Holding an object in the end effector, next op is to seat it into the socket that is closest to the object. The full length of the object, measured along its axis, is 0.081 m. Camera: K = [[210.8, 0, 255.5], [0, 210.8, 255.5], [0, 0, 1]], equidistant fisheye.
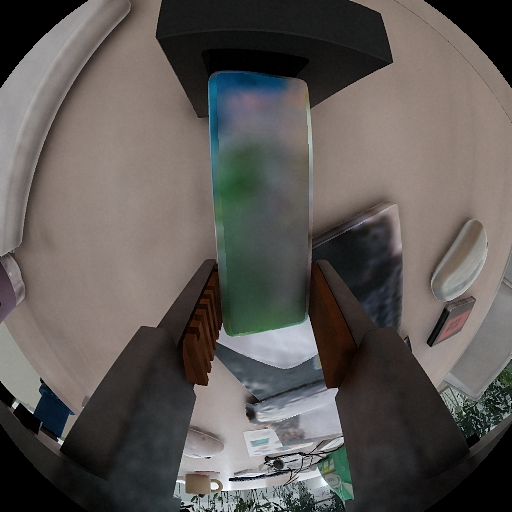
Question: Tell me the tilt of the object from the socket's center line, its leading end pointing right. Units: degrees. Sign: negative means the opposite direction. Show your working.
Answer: Leading end at [256, 87]
50 mm back along its center line: [263, 231]
If it were straight, that would be at [260, 226]
The difference has a component of 2.1 px right
At about 2.98 px/mm, that's 2.1 / 2.98 = 0.7 mm
Its back end leans asin(0.7 / 50) = 1° that way, so its leading end points left
=> -1
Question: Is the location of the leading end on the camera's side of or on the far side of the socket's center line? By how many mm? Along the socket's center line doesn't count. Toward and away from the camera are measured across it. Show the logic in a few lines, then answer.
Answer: Leading end at [256, 87], socket at [254, 67]
Gap along the axis ≈ 5.8 mm
Pushed straight in, it lands at [256, 73]
Its miss has a component of 6.1 px away from the camera
Scale that way ≈ 1.24 px/mm
Offset = 6.1 / 1.24 = 4.9 mm
=> far side, 4.9 mm
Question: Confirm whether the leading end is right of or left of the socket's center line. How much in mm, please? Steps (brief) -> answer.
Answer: Leading end at [256, 87], socket at [254, 67]
Gap along the axis ≈ 5.8 mm
Pushed straight in, it lands at [256, 73]
Its miss has a component of 1.7 px right
Scale that way ≈ 3.05 px/mm
Offset = 1.7 / 3.05 = 0.6 mm
=> right, 0.6 mm
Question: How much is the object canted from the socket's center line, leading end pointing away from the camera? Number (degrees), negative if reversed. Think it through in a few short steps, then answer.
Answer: Leading end at [256, 87]
50 mm back along its center line: [263, 231]
If it were straight, that would be at [260, 226]
The difference has a component of 6.5 px towards the camera
At about 0.8 px/mm, that's 6.5 / 0.8 = 8.1 mm
Its back end leans asin(8.1 / 50) = 9° that way, so its leading end points away from the camera
=> 9
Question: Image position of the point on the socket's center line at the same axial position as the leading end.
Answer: [254, 81]
